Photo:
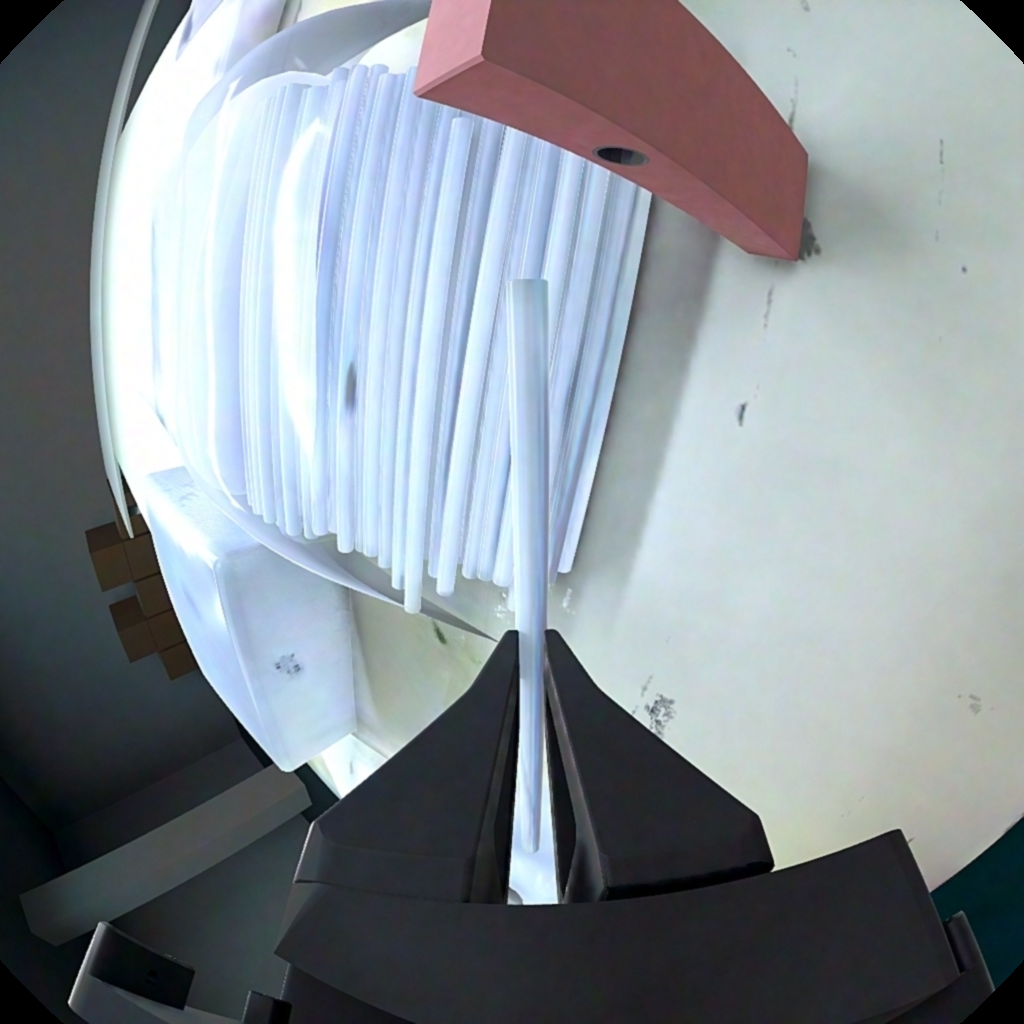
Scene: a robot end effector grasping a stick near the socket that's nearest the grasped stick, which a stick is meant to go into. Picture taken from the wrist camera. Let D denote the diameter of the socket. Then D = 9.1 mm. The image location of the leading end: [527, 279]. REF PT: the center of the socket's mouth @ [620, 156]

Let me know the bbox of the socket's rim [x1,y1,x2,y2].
[597, 147, 644, 164]
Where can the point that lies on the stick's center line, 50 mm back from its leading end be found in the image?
[531, 525]
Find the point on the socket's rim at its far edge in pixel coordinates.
[618, 163]
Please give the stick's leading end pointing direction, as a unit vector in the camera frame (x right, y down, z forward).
[-0.03, -0.90, -0.43]
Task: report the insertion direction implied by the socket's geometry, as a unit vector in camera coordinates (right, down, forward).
[0.12, -0.90, -0.42]
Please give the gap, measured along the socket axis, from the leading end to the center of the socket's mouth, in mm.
27.7 mm
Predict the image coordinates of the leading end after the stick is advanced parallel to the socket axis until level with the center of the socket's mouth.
[546, 142]
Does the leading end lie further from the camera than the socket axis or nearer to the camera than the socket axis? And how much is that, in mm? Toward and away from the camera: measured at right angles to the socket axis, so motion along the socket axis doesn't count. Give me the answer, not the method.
Nearer, 2.0 mm
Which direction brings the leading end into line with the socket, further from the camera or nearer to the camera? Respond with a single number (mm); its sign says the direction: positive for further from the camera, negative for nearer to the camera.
2.0
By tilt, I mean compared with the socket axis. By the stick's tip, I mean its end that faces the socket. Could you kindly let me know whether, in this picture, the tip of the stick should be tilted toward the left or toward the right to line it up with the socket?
The tip should be tilted toward the right.
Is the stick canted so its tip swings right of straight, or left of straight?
Left
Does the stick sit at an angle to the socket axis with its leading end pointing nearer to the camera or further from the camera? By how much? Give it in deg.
Nearer, 1.4 deg
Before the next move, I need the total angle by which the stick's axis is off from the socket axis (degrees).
8.5 deg
